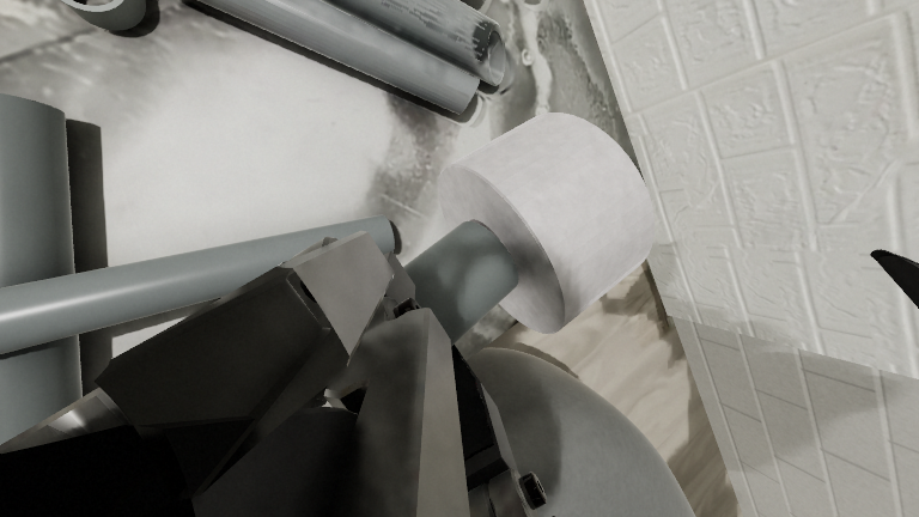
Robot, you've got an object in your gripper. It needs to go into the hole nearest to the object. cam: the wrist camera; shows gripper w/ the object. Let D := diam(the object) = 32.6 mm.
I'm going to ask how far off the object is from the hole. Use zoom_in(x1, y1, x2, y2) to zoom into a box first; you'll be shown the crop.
zoom_in(380, 110, 600, 330)
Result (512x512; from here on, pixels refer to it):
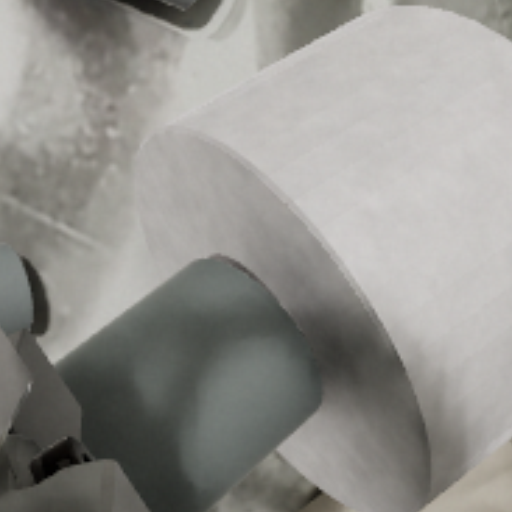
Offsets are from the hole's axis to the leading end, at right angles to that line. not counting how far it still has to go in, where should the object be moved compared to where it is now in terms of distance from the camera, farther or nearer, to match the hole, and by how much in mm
farther, 14 mm
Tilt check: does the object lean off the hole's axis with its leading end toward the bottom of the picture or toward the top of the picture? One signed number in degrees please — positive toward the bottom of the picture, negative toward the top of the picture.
-5.4
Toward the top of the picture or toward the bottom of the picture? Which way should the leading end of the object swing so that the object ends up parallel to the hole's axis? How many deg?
Down, 5.4 deg
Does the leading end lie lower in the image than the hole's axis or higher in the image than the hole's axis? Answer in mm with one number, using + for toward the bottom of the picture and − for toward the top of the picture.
0
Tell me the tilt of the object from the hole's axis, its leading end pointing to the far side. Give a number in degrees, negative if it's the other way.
6.4
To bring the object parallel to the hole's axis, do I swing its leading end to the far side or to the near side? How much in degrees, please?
Near side, 6.4 deg
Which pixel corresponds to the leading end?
[249, 339]
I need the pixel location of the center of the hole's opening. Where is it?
[259, 335]
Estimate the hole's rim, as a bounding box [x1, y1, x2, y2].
[203, 254, 321, 413]
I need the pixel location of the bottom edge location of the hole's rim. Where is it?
[311, 413]
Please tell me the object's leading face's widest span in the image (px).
195 px
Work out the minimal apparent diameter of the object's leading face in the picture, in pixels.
85 px
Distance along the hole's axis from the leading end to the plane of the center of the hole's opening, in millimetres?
7 mm
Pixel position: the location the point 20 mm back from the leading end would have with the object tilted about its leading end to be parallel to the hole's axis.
[152, 404]
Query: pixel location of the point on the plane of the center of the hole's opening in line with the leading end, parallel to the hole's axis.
[282, 317]
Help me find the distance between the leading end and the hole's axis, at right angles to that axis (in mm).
14 mm
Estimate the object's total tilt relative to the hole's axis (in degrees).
8.4 deg
